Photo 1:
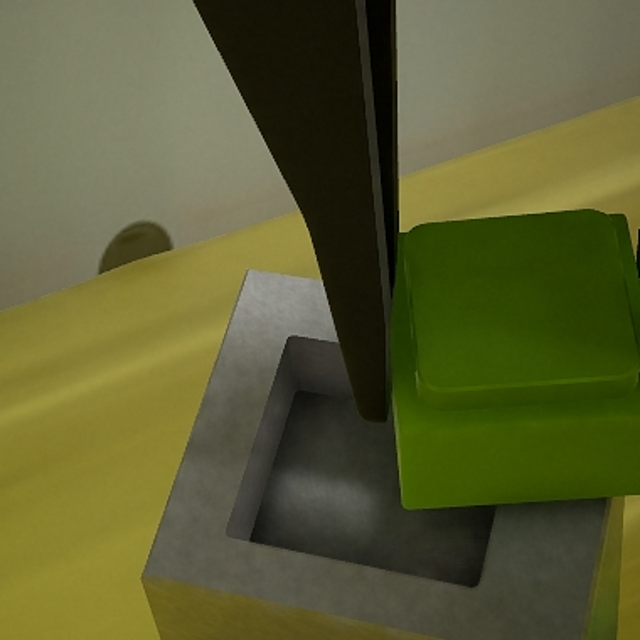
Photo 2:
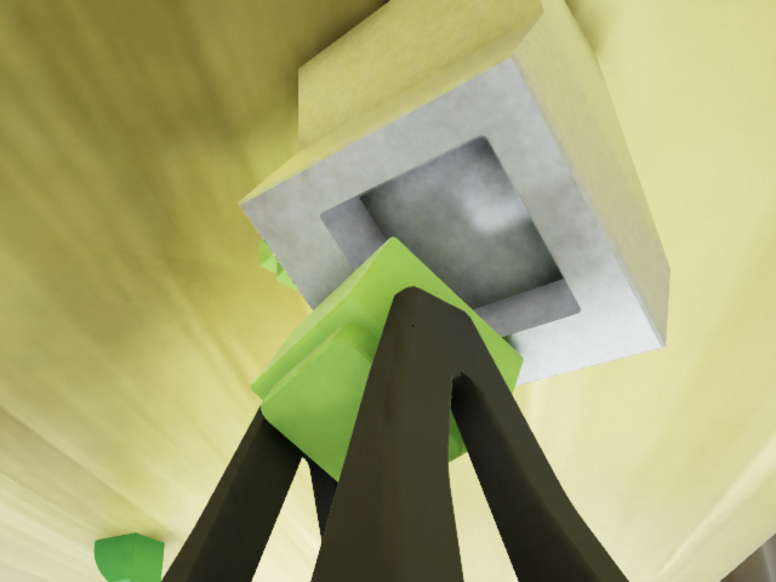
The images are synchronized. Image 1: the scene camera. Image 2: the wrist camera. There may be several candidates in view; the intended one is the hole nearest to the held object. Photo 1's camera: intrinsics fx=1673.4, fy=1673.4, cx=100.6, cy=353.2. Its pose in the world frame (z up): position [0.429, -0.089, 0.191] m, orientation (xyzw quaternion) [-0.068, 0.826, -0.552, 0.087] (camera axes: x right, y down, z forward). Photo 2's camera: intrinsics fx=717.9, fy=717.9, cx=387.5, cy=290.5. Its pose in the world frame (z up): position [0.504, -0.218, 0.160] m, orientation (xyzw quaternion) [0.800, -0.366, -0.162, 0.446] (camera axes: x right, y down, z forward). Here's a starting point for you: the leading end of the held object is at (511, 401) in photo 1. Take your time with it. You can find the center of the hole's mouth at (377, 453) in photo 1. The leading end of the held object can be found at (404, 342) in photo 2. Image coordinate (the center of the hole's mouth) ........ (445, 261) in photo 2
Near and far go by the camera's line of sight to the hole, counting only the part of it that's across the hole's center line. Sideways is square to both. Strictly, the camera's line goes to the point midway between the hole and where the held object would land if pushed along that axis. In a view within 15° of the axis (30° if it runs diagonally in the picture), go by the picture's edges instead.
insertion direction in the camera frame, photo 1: [0.17, 0.57, 0.80]

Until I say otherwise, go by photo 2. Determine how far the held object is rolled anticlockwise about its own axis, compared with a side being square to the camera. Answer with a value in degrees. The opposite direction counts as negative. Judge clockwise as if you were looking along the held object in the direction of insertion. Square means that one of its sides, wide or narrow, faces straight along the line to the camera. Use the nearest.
-17

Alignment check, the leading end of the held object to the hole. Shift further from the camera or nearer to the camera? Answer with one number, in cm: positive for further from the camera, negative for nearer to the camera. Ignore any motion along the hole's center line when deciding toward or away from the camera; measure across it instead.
-1.96

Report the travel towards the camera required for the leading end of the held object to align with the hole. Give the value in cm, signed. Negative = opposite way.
1.96
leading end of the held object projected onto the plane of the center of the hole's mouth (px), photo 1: (511, 404)
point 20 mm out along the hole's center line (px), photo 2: (408, 328)
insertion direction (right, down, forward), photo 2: [0.34, -0.52, 0.78]

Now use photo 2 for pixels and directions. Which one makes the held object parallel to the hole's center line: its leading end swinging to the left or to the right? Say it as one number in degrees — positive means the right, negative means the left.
0
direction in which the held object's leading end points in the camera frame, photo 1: [0.17, 0.57, 0.80]

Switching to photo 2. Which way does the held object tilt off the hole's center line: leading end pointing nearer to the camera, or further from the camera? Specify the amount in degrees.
0°

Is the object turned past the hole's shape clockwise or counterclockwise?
counterclockwise

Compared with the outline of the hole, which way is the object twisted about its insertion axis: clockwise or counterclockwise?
It's twisted counterclockwise.
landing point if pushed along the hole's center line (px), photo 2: (405, 339)
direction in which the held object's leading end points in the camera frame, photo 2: [0.34, -0.52, 0.78]
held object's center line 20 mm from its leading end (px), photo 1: (516, 314)
